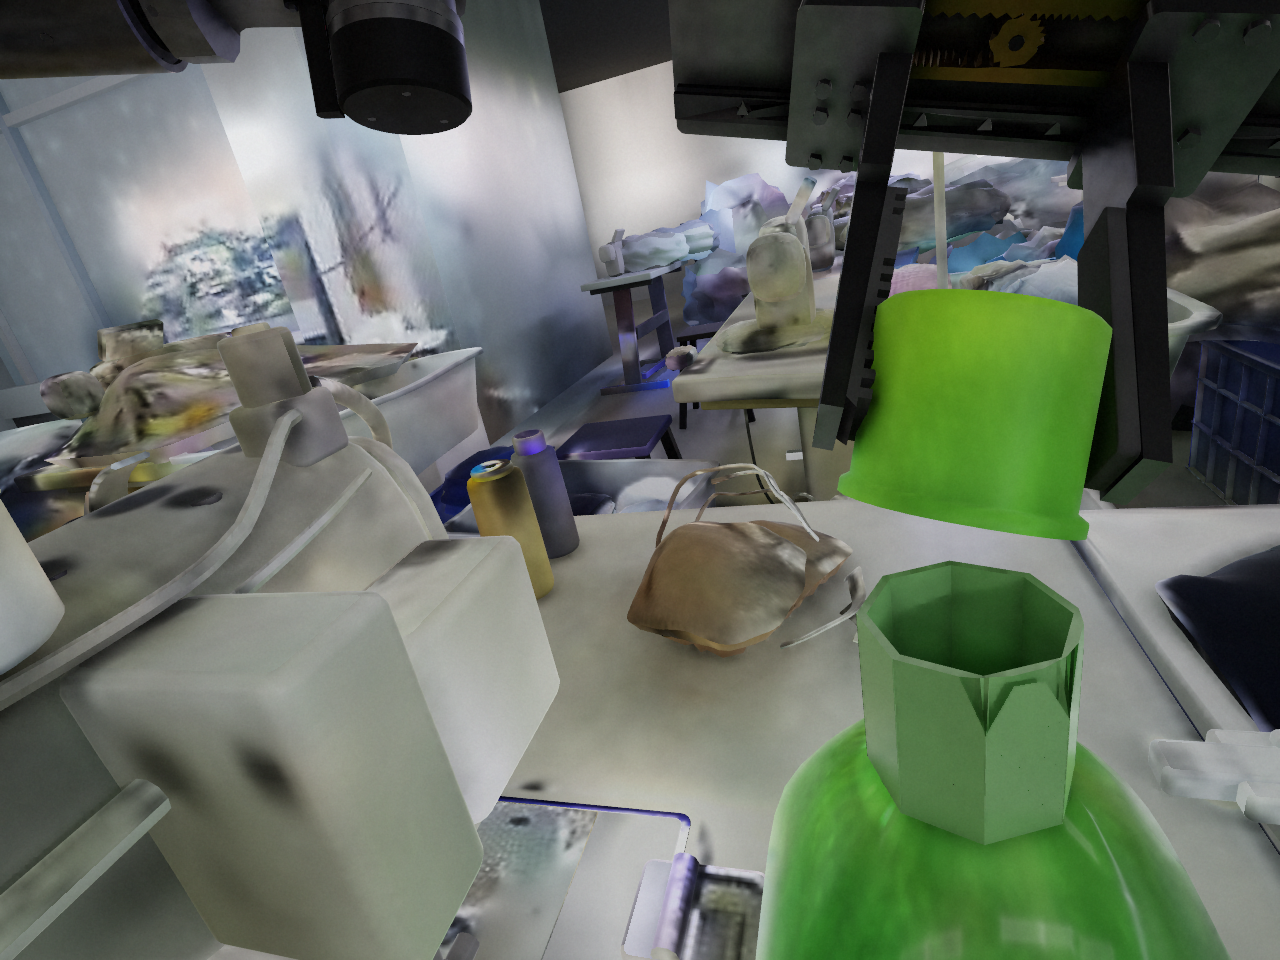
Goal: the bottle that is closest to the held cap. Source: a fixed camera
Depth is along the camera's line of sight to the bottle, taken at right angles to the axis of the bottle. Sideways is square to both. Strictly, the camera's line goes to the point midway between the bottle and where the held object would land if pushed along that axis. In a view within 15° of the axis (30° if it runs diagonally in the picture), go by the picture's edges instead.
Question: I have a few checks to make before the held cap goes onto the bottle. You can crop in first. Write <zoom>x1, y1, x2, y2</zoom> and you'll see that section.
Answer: <zoom>670, 170, 1280, 780</zoom>
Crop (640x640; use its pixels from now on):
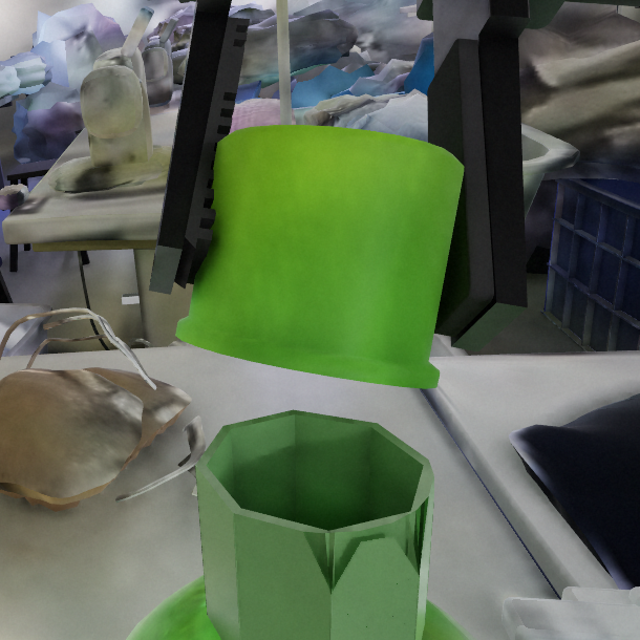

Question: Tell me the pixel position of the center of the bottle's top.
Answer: [309, 464]

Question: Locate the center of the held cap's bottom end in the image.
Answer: [295, 361]

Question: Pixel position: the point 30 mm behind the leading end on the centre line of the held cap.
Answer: [343, 168]

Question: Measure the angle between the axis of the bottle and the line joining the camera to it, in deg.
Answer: 56°

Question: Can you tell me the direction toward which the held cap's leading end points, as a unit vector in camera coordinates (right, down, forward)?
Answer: [-0.18, 0.97, 0.13]

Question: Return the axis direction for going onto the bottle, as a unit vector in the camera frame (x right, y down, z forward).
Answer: [0.19, 0.92, 0.35]

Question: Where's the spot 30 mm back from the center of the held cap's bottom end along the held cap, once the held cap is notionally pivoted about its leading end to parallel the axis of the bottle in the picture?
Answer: [291, 170]

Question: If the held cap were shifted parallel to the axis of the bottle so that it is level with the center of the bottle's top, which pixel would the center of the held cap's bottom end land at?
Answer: [296, 412]

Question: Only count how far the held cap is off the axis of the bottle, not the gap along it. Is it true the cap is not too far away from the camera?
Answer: No

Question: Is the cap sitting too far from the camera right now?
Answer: Yes

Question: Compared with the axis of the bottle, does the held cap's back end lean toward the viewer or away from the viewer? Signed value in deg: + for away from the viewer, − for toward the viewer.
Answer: 21

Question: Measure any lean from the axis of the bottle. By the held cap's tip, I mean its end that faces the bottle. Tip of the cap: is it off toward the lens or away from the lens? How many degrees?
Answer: Toward the lens, 21°

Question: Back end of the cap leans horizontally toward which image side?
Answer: Right

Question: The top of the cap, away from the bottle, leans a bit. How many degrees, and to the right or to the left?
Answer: 14° to the right

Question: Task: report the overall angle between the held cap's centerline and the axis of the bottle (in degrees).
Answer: 25°
